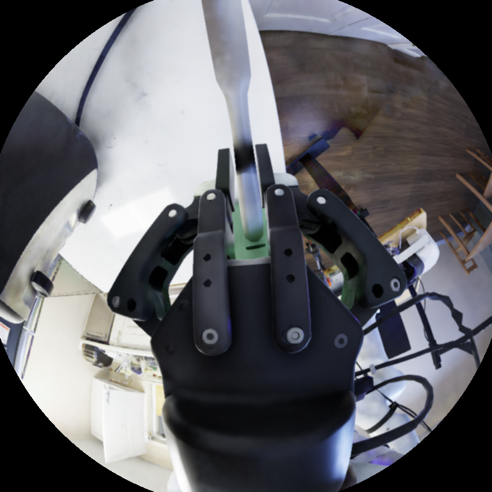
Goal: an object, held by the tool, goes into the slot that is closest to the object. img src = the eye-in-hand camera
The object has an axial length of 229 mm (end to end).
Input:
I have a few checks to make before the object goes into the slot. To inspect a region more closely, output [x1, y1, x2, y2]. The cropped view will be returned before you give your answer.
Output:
[210, 170, 310, 270]
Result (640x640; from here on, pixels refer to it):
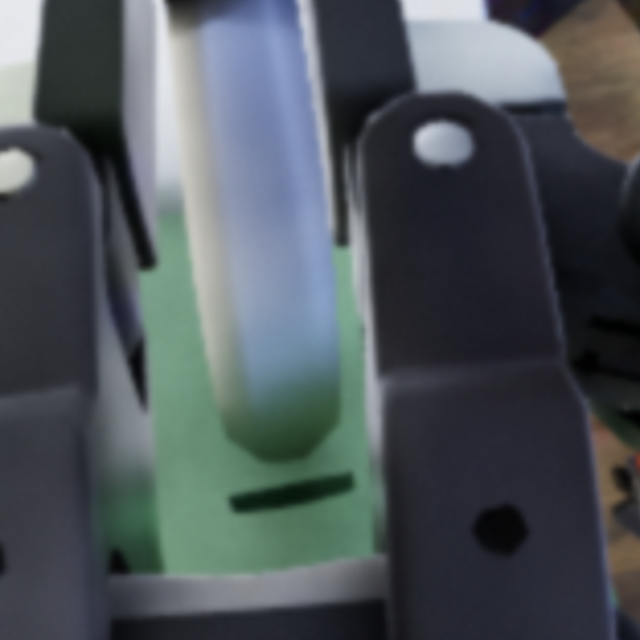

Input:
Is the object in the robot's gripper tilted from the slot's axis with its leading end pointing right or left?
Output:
left

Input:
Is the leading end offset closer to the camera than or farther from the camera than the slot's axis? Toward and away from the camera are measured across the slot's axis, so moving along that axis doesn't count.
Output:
farther

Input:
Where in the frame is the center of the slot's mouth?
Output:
[291, 495]

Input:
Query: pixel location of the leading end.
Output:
[284, 456]

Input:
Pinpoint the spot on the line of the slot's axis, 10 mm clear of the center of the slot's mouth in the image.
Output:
[278, 447]

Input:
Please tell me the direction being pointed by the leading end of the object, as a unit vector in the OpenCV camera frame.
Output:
[0.11, 0.66, 0.74]

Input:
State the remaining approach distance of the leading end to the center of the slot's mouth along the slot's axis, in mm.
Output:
2.3 mm

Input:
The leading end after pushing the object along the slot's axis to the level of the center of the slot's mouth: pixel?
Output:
[287, 467]

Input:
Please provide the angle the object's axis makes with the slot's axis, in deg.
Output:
6
